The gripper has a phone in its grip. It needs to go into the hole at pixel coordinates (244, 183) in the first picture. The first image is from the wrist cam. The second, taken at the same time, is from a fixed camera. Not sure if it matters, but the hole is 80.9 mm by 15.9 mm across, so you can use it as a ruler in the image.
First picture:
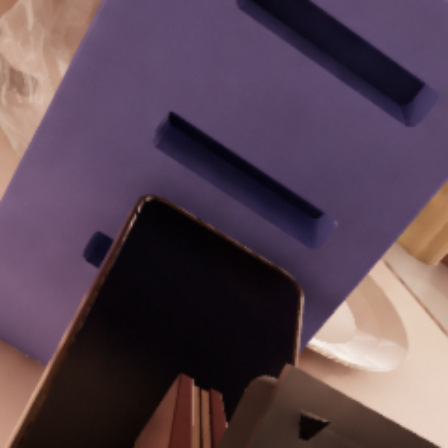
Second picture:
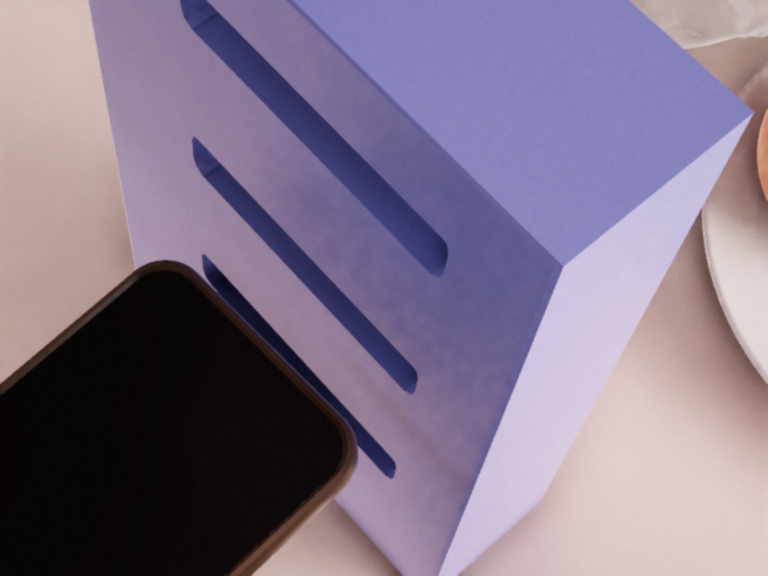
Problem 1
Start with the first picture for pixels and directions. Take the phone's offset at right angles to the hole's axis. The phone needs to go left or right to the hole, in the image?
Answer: Right
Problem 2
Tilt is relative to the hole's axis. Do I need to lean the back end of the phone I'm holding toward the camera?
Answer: Yes.
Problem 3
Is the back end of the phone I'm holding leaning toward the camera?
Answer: No.
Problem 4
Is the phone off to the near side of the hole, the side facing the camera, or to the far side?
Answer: far
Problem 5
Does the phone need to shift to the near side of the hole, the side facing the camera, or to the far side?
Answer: near
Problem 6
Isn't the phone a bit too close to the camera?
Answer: No
